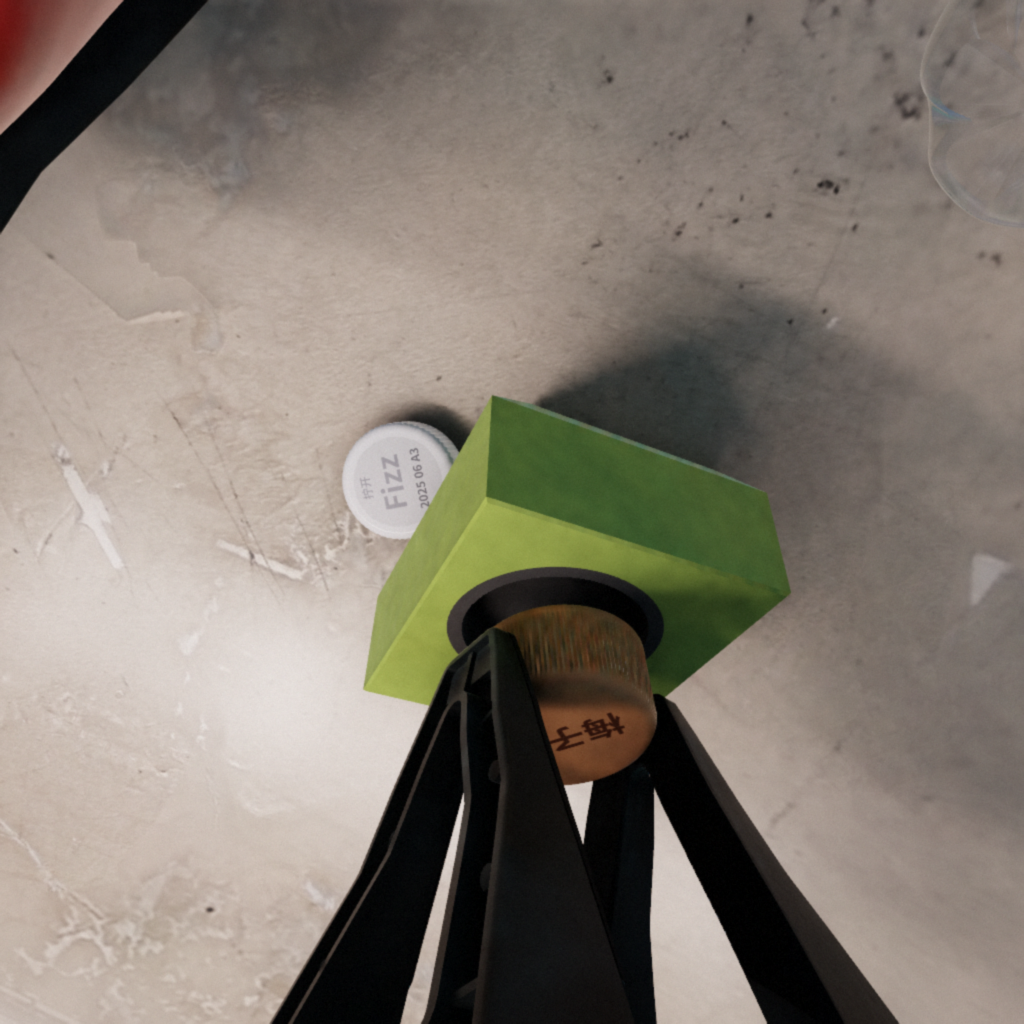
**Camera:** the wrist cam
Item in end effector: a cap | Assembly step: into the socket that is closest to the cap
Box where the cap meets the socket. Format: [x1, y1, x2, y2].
[420, 470, 800, 850]
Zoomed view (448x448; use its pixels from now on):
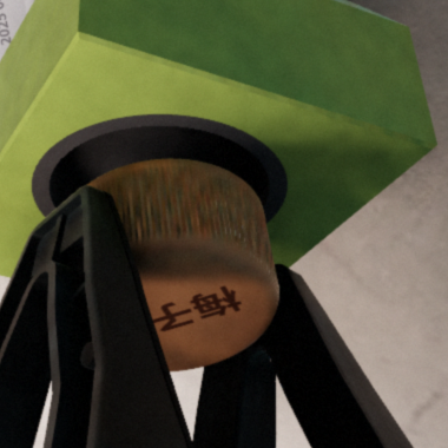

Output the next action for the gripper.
Swing the cap's rear end 4° left and 8° away from the camera, pivoting on its leading end. Then guide it straight in.
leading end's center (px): (161, 228)
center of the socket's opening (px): (158, 191)
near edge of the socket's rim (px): (157, 125)
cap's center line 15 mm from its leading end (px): (171, 315)
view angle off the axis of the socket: 57°
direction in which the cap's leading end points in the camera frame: [-0.05, -0.65, 0.76]
